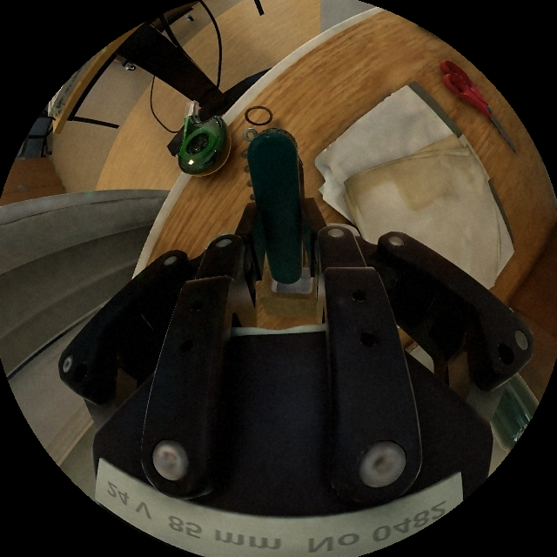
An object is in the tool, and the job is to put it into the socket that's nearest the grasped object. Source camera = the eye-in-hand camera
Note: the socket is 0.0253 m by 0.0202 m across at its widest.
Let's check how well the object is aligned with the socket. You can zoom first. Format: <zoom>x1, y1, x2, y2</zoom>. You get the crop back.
<zoom>200, 160, 360, 320</zoom>
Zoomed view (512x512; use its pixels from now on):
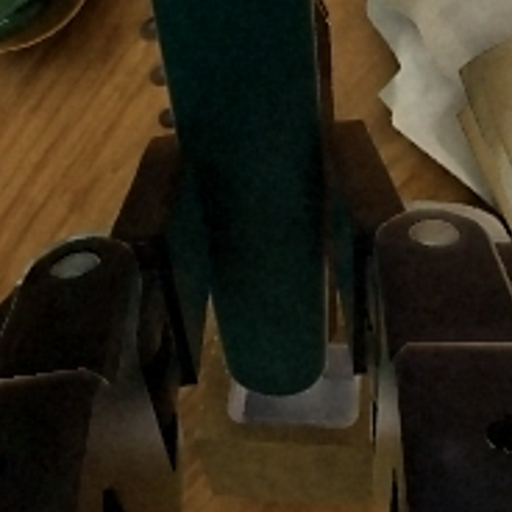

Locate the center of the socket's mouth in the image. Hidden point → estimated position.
[295, 382]

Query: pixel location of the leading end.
[280, 373]

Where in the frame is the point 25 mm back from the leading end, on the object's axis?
[269, 285]

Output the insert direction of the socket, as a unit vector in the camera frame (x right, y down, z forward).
[0.10, 0.59, 0.80]

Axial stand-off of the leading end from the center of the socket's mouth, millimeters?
4.1 mm

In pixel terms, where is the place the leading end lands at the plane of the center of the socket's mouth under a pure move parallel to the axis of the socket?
[281, 384]

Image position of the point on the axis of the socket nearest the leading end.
[294, 370]

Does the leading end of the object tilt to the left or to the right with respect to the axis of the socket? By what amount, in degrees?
1° right

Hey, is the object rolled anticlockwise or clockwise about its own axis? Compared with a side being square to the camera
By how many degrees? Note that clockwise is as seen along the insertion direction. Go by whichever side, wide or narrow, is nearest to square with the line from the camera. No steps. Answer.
9° clockwise

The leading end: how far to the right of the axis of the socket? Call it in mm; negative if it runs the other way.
-3.0

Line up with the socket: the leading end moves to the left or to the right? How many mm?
3.0 mm right

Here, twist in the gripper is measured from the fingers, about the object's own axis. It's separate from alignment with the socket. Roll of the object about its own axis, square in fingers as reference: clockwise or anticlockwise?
clockwise

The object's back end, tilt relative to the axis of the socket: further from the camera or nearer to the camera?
further

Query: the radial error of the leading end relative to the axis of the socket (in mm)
3.0
